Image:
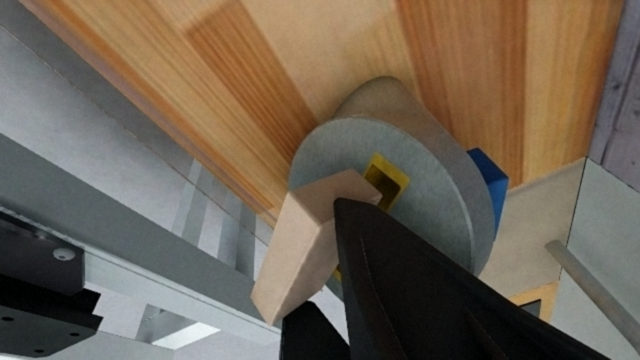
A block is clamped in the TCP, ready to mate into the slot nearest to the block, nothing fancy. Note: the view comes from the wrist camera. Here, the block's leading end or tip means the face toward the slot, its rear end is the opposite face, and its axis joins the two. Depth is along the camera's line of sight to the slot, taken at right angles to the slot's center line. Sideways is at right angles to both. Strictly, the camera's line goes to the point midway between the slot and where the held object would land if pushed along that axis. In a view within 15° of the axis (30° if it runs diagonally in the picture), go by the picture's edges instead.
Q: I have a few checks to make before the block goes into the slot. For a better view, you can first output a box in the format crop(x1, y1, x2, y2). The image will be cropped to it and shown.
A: crop(180, 80, 420, 320)
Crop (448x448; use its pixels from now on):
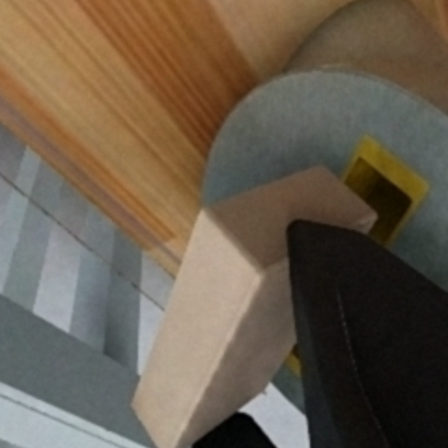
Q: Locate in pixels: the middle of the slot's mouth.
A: (327, 273)
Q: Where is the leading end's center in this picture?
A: (290, 292)
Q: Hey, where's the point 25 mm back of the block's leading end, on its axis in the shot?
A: (195, 349)
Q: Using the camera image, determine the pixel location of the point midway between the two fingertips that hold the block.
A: (267, 336)
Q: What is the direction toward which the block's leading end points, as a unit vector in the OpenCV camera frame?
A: [0.70, -0.25, 0.67]
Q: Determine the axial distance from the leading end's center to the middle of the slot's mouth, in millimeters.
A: 17.3 mm
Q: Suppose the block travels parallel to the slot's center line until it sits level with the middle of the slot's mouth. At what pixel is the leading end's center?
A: (341, 263)
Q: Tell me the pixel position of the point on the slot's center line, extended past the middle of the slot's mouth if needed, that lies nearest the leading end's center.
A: (277, 302)
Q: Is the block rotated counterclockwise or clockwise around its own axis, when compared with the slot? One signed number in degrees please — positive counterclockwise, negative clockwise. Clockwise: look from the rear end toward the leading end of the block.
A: -1
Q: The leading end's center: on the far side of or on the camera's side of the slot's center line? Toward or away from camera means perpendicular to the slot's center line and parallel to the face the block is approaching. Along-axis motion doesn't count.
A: camera's side
